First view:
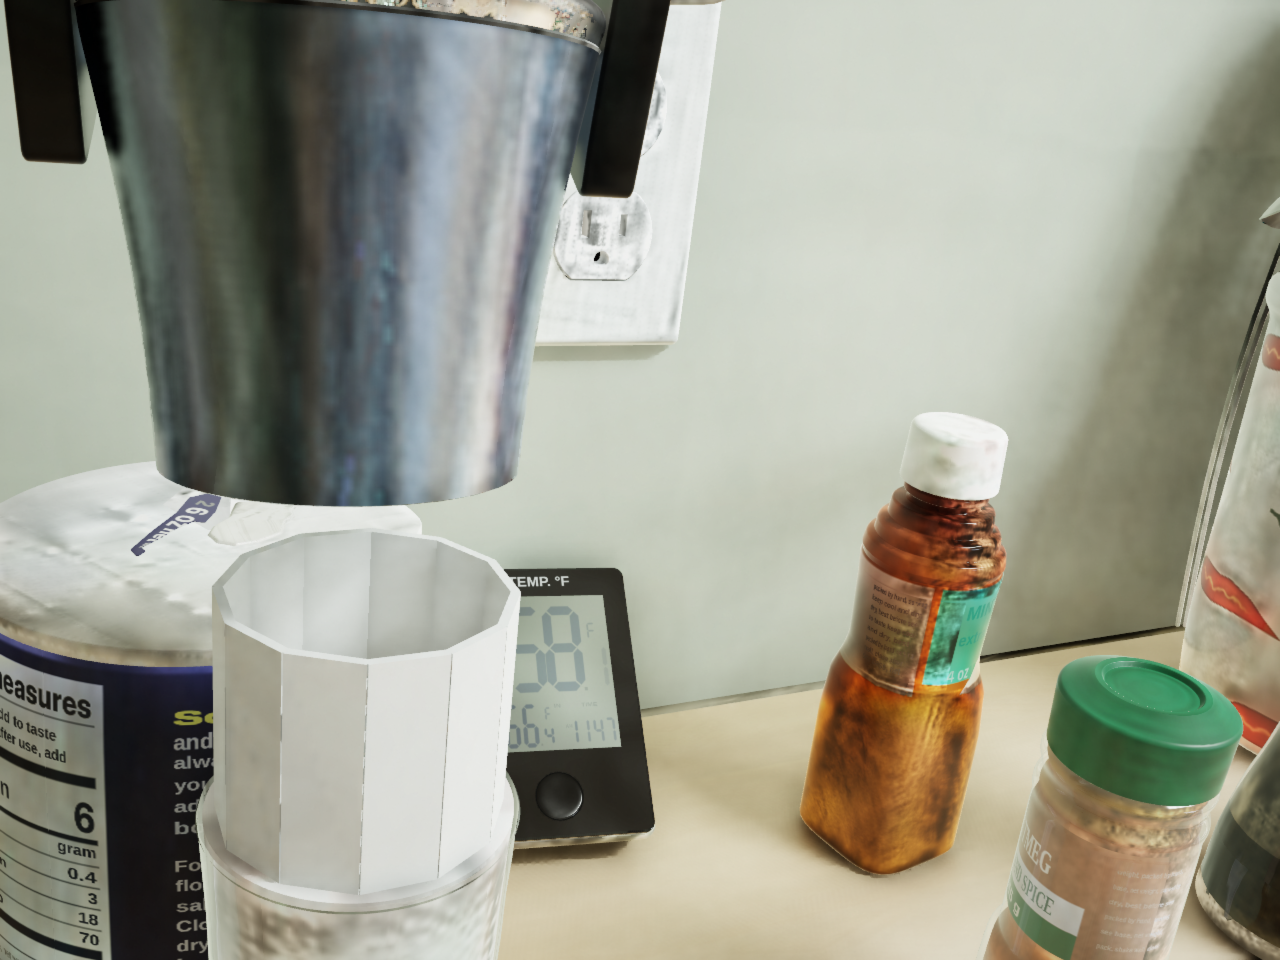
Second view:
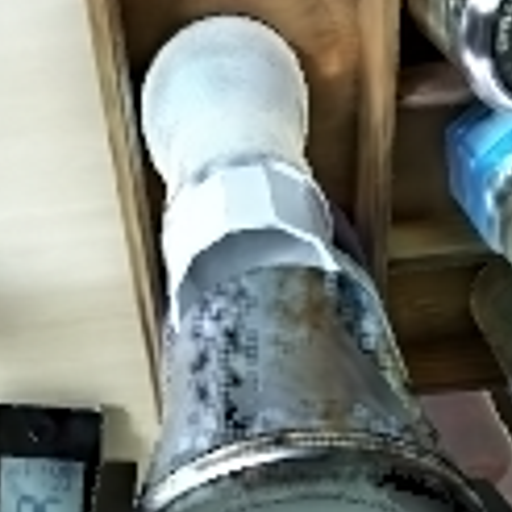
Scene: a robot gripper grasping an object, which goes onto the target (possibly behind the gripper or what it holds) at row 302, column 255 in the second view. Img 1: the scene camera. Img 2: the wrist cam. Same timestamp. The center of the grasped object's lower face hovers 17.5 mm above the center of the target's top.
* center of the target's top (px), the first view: (370, 589)
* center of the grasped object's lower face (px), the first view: (342, 464)
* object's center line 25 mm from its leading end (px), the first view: (345, 278)
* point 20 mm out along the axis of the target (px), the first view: (375, 454)
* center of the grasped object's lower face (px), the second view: (276, 351)
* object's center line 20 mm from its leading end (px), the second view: (284, 413)
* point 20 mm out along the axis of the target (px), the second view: (262, 346)
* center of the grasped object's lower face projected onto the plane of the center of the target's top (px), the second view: (270, 313)
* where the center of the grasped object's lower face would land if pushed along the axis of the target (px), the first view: (339, 581)
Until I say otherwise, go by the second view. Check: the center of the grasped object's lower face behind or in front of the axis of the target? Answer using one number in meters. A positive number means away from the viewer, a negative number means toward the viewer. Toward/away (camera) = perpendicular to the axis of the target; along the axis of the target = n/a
+0.0037
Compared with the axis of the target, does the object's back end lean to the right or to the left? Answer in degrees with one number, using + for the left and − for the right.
+2
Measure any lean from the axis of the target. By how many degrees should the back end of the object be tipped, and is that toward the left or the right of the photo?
2°, toward the right.
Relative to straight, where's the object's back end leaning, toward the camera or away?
It's leaning away from the camera.
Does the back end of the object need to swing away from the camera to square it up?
No
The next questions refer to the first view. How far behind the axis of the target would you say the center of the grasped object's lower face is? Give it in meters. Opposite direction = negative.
+0.0024
